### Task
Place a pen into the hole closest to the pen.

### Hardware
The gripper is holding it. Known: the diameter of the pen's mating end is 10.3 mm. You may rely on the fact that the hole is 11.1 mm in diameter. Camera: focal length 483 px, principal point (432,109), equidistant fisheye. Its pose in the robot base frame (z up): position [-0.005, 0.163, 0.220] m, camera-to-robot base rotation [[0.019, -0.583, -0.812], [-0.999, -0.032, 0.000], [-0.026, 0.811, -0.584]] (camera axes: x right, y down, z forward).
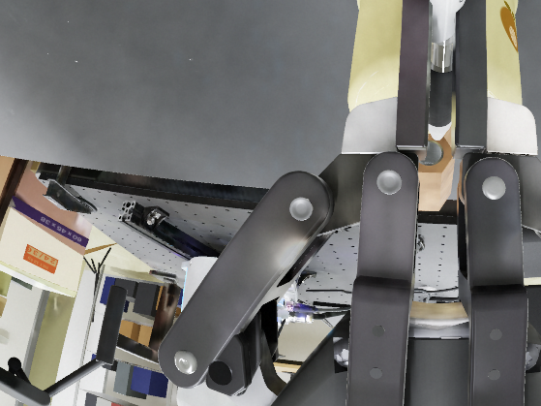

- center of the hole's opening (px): (428,152)
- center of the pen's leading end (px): (437,135)
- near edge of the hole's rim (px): (428,163)
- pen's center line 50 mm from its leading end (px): (441,63)
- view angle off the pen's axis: 24°
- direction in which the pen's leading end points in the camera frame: [-0.02, 0.46, 0.89]
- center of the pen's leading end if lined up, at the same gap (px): (429,113)
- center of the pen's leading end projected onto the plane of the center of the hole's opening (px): (435,173)
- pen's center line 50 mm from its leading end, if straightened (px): (441,42)

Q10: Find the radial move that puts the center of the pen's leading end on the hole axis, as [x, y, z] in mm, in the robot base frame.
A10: [0.0, 3.1, -10.0]

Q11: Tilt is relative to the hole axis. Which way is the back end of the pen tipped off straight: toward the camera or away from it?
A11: The back end is tipped toward the camera.

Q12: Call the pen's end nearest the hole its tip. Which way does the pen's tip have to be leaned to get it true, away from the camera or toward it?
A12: Toward

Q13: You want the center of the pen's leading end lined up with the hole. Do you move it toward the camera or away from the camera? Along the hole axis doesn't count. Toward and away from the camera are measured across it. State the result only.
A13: away

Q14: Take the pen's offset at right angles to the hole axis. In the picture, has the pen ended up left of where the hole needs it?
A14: No

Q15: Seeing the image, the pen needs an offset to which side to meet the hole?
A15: The left

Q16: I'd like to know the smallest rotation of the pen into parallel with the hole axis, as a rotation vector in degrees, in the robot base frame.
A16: [0, 9, 0]

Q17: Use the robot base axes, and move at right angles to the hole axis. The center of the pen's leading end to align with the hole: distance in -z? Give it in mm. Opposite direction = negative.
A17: 10.0

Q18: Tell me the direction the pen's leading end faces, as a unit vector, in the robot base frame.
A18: [-0.99, 0.00, -0.15]
